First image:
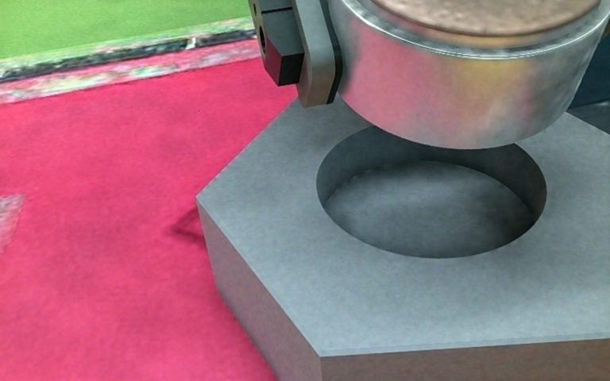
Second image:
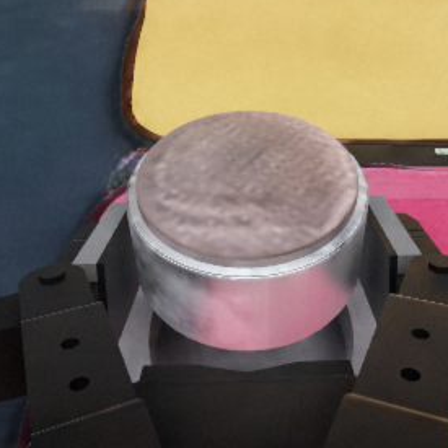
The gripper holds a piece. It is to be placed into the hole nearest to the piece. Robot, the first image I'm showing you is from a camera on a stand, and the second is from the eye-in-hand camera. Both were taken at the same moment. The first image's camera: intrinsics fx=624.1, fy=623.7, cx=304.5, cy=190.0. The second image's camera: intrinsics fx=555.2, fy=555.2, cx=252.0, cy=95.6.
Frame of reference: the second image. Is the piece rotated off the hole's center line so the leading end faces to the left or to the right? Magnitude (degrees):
1° right

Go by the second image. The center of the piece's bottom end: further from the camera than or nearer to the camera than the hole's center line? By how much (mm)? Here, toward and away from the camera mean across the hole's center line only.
5 mm further

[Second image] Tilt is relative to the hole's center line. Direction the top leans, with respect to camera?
Away from the camera.

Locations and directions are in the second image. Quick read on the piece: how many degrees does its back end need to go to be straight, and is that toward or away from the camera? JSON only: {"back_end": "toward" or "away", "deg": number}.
{"back_end": "toward", "deg": 13}
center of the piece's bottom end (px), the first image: (448, 59)
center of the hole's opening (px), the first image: (428, 178)
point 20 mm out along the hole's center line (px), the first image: (432, 118)
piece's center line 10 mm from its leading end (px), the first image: (456, 24)
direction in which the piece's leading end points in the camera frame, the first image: [0.00, 0.62, 0.78]
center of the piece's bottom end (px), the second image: (248, 251)
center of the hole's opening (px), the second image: (251, 328)
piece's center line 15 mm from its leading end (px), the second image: (247, 210)
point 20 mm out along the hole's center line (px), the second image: (251, 300)
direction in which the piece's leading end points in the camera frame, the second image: [0.01, 0.84, 0.54]
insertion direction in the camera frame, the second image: [0.00, 0.70, 0.72]
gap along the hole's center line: 39 mm
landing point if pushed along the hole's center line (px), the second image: (248, 312)
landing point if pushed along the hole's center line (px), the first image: (437, 188)

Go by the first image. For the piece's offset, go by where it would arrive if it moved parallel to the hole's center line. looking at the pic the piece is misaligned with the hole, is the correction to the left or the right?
to the left

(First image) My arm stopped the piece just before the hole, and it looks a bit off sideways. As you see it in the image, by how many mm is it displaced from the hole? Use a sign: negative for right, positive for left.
-3 mm
